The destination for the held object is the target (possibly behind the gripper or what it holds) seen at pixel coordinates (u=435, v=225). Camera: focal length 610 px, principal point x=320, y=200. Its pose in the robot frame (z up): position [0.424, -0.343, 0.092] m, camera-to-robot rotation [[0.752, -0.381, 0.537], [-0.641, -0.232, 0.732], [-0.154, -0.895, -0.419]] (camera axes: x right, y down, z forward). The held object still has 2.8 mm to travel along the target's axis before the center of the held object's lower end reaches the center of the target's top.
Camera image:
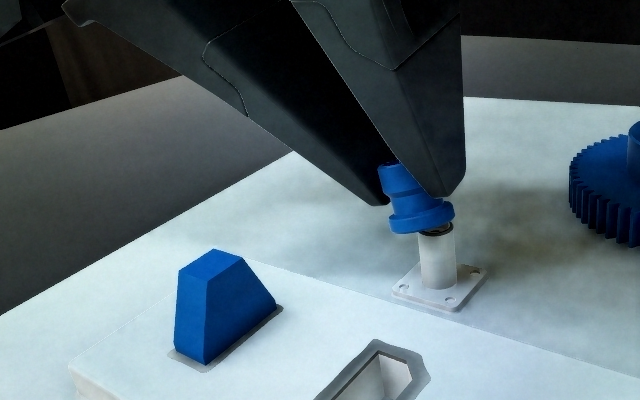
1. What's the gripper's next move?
Tilt the held object's upper end 8.8° right and 16.8° closer to the camera, pivoting on its leading end. Shift the held object 2.6 mm right and 4.2 mm farther from the camera. Then push it straight on.
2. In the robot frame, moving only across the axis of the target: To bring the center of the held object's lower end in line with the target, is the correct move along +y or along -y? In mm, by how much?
+y, 0.9 mm
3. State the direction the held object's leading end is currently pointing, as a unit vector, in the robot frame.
[-0.11, -0.31, -0.95]
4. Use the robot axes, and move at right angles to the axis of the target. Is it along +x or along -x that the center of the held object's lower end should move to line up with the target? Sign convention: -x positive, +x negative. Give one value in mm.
-4.9
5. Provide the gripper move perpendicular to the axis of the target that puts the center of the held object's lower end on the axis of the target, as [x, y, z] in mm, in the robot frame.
[4.9, 0.9, 0.0]
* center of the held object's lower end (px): x=423, y=224
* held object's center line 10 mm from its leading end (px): x=412, y=181
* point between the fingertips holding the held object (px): x=412, y=195
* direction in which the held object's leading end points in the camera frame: [0.26, 0.96, 0.11]
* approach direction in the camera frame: [0.15, 0.89, 0.42]
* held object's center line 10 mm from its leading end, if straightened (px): x=419, y=184
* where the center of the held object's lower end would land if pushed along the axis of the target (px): x=424, y=235
